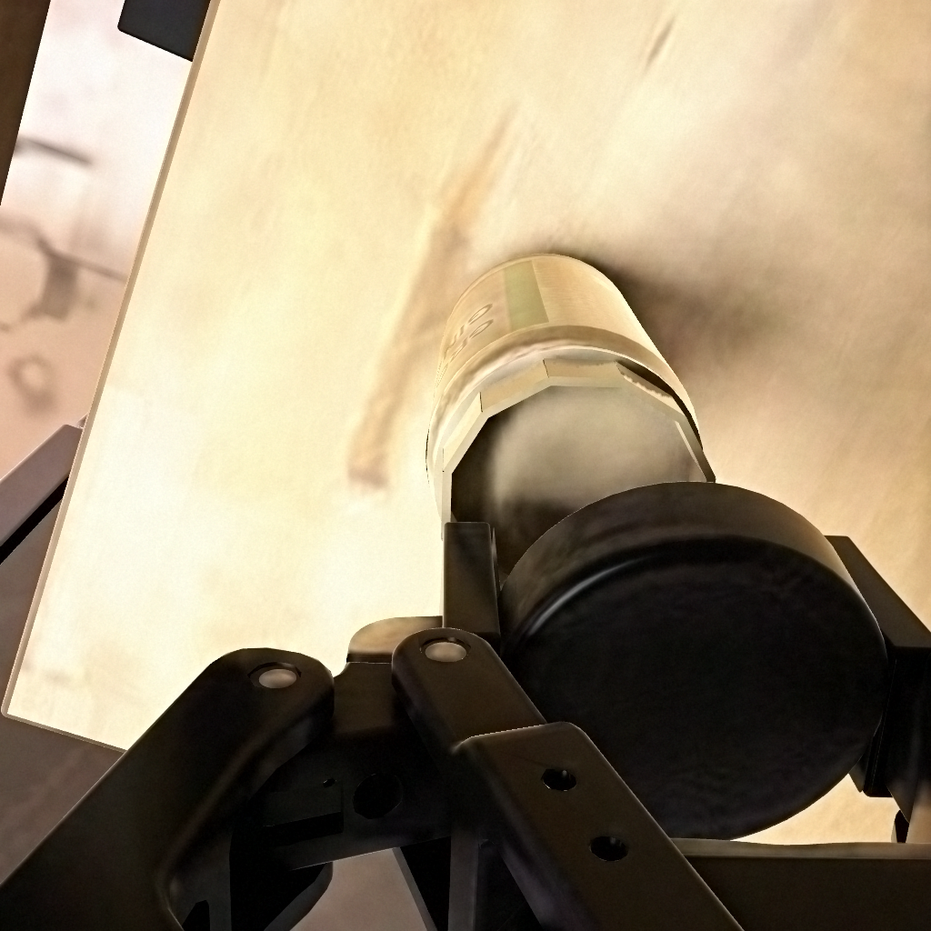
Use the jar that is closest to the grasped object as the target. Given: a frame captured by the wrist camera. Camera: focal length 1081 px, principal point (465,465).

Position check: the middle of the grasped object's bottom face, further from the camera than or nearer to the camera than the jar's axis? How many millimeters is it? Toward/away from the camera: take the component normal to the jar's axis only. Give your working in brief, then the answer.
Leading end at (669,636), jar at (576,509)
Gap along the axis ≈ 25.4 mm
Pushed straight on, it lands at (638,558)
Its miss has a component of 65.8 px further from the camera
Scale that way ≈ 5.89 px/mm
Offset = 65.8 / 5.89 = 11.2 mm
Answer: 11.2 mm further

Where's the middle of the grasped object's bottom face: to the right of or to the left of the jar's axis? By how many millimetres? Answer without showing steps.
6.6 mm right

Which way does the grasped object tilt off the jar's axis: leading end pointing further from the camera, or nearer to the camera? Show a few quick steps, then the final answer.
If it were straight, the grasped object would be seen about 31° from end-on
It's seen about 37° from end-on
Its tail end leans 37 - 31 = 6° further from the camera, so its leading end points nearer to the camera
Answer: nearer

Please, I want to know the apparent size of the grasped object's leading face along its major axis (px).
366

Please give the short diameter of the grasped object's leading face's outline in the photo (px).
294

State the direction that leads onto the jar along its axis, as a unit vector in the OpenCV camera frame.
[-0.01, -0.34, 0.94]

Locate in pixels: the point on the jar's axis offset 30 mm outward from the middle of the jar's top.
(602,597)

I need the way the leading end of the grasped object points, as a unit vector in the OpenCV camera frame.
[-0.01, -0.45, 0.89]

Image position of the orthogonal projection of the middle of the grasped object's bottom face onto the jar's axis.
(597,581)
